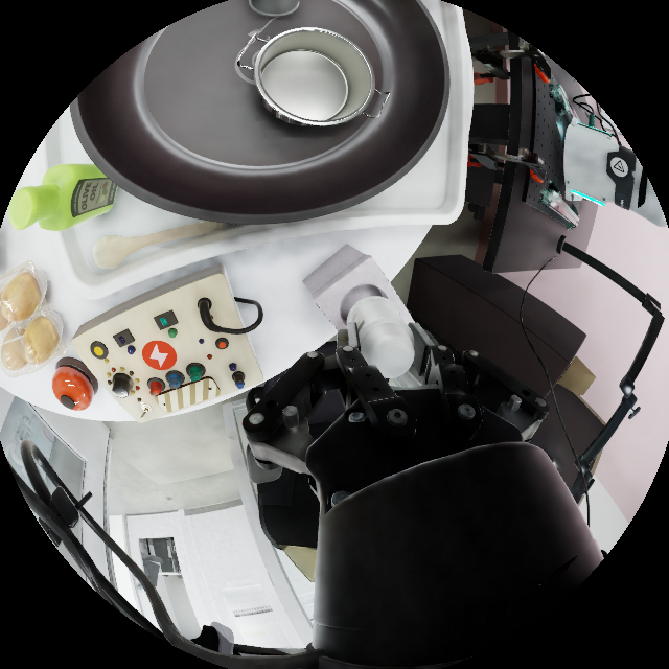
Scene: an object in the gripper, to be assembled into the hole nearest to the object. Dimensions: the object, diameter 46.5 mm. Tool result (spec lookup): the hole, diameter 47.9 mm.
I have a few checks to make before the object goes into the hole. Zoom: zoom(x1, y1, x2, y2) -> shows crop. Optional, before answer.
zoom(300, 250, 450, 400)
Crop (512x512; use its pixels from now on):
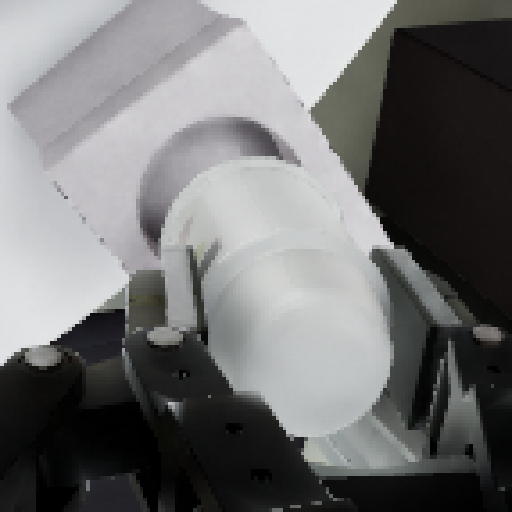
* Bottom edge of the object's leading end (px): [248, 335]
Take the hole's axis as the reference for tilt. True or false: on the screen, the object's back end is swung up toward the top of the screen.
True
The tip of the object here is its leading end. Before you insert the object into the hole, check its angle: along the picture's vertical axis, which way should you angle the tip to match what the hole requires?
Up
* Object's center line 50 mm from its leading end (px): [294, 326]
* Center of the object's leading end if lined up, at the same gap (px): [248, 230]
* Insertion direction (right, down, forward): [-0.11, -0.37, 0.92]
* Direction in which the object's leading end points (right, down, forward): [0.00, -0.34, 0.94]
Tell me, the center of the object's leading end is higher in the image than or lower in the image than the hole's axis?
Lower
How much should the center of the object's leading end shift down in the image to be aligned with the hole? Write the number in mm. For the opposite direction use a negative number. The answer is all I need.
-4.6
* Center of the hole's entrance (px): [224, 202]
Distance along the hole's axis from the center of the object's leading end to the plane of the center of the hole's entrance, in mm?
Can't tell exactly at this size: probably 20 to 44 mm. A closer look would help.
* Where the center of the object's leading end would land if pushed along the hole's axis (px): [229, 218]
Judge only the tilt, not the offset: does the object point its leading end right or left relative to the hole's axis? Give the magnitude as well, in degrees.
Right, 6°
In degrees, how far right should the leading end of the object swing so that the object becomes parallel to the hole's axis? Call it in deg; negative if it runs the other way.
-6
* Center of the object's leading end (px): [254, 248]
